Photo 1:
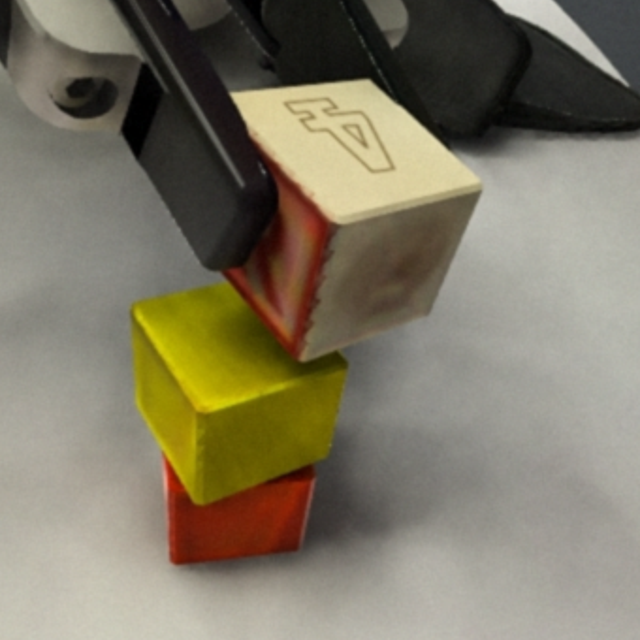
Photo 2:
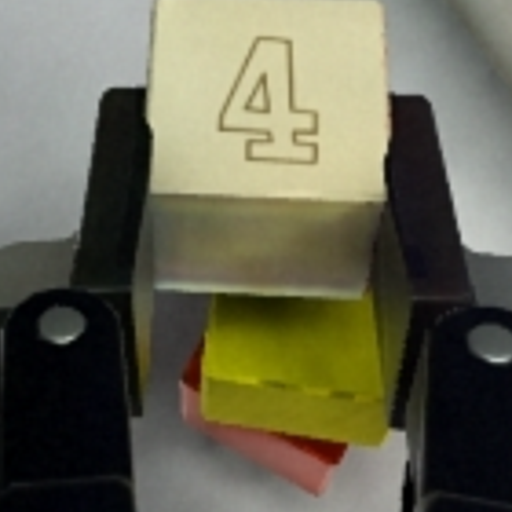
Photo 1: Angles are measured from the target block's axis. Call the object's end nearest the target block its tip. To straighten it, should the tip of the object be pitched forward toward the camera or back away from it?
The tip should be pitched forward toward the camera.
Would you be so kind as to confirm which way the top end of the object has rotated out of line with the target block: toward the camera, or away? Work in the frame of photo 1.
Toward
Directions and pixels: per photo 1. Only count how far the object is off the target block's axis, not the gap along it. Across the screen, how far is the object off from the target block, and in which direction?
12.4 mm to the right
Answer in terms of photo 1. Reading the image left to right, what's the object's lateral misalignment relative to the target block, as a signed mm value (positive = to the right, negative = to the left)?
+12.4 mm
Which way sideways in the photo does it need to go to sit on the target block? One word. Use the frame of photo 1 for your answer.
left
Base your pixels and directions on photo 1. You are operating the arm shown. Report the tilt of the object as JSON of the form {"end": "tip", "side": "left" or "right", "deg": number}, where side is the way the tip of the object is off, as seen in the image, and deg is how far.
{"end": "tip", "side": "left", "deg": 4}
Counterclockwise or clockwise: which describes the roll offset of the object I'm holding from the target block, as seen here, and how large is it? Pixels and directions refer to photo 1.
Counterclockwise, 6°.
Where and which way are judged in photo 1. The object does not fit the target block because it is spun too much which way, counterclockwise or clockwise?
counterclockwise
